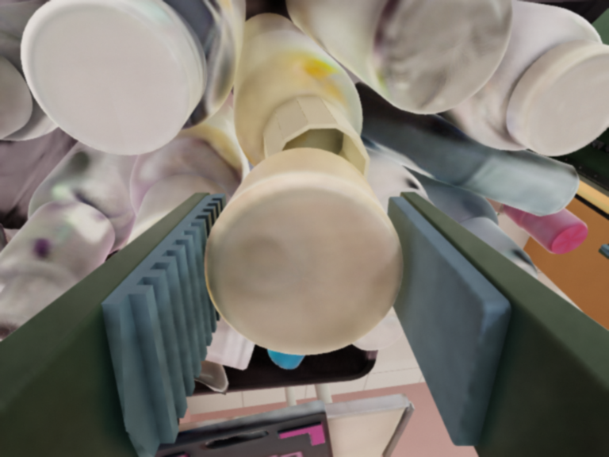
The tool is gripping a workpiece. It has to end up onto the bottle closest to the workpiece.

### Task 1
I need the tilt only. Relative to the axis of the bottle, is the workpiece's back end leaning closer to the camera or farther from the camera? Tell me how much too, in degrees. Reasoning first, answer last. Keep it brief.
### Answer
Leading end at [305, 220]
30 mm back along its center line: [306, 272]
If it were straight, that would be at [328, 302]
The difference has a component of 30.5 px closer to the camera
At about 3.41 px/mm, that's 30.5 / 3.41 = 8.9 mm
Its back end leans asin(8.9 / 30) = 17° that way, so its leading end points farther from the camera
=> 17° closer
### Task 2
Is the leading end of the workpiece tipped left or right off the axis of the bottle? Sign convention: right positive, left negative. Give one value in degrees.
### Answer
+4
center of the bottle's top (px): [319, 173]
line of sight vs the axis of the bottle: 30°
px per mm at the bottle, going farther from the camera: 2.7
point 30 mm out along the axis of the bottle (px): [342, 227]
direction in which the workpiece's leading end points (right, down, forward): [-0.01, -0.36, 0.93]
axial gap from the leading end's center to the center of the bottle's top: 22.4 mm
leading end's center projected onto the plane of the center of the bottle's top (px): [294, 181]
